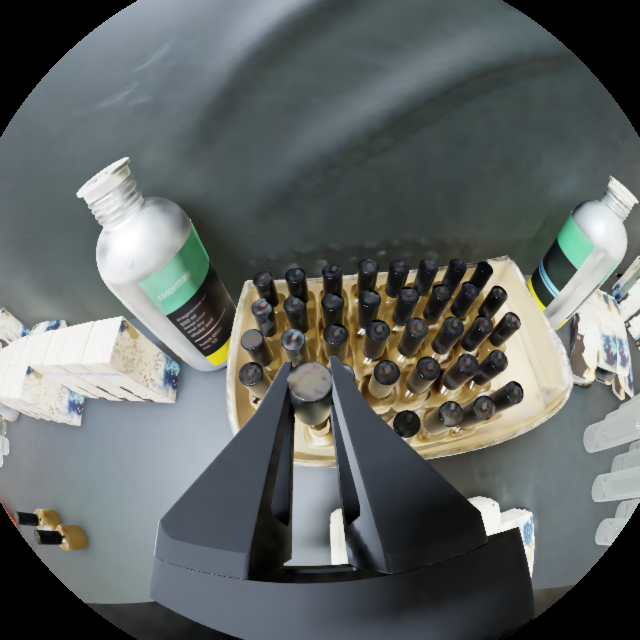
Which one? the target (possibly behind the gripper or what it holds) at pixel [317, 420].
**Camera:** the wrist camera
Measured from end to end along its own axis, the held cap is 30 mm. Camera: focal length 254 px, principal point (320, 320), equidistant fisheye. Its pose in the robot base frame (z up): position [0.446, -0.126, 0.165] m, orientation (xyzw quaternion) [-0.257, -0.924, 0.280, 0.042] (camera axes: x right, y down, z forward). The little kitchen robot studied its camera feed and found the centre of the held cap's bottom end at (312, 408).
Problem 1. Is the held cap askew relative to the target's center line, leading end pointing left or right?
left
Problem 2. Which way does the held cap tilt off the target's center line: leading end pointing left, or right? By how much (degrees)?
left, 4°
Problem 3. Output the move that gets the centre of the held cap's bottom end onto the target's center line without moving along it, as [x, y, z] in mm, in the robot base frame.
[0.0, 0.1, 0.0]
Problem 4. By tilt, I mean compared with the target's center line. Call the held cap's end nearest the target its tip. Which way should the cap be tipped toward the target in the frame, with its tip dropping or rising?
rising
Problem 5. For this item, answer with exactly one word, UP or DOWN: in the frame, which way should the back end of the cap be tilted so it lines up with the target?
DOWN
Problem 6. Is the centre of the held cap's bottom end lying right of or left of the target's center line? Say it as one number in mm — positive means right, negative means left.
0
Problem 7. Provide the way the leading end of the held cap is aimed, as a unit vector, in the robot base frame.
[0.11, 0.05, -0.99]
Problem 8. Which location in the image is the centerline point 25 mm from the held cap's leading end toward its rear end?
(310, 385)
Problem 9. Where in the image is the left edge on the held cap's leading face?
(294, 408)
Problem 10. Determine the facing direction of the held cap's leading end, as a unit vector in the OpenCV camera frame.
[0.00, 0.62, 0.78]
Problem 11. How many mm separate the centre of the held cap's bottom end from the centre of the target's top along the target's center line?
Can't tell exactly when looking along the axis: roughly 21 to 36 mm. A side view would settle it.
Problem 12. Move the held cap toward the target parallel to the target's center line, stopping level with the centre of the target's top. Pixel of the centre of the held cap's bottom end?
(317, 420)
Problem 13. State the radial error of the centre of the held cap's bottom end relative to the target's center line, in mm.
0 mm
